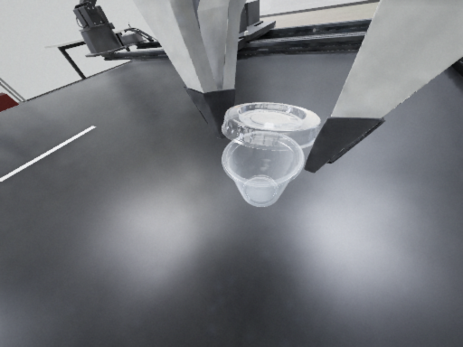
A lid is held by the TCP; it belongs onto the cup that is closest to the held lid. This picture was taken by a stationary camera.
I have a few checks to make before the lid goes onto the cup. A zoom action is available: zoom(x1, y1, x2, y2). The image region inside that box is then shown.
zoom(170, 50, 340, 220)
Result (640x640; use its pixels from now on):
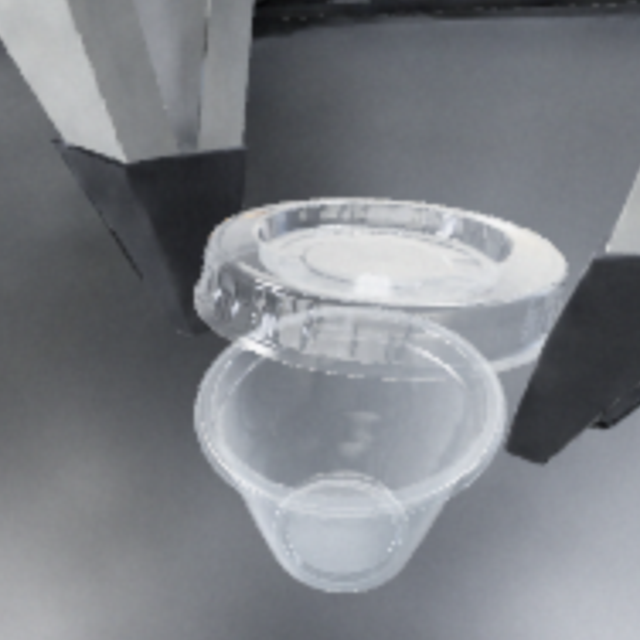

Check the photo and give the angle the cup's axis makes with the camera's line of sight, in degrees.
48

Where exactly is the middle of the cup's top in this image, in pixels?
x=342, y=391

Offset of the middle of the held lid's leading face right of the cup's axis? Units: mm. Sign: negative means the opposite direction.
3.1

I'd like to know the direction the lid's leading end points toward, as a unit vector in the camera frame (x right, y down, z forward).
[-0.01, 0.79, 0.62]

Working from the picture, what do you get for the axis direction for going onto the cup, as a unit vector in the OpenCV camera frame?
[0.13, 0.65, 0.75]

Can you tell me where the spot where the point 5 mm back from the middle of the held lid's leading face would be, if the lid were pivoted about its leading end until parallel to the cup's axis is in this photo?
x=372, y=260

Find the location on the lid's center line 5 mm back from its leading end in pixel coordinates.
x=376, y=257

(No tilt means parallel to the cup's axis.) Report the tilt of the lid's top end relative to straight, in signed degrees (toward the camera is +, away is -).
-12°

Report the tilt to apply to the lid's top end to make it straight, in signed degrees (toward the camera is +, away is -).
+12°

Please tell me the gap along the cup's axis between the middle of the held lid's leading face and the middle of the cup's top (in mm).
11.5

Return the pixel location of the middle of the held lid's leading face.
x=370, y=294

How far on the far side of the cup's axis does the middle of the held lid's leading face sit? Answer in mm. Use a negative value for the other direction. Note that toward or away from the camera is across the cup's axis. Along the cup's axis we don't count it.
6.4

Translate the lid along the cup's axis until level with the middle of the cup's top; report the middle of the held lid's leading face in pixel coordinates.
x=366, y=362

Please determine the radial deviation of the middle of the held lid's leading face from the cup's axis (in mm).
7.2
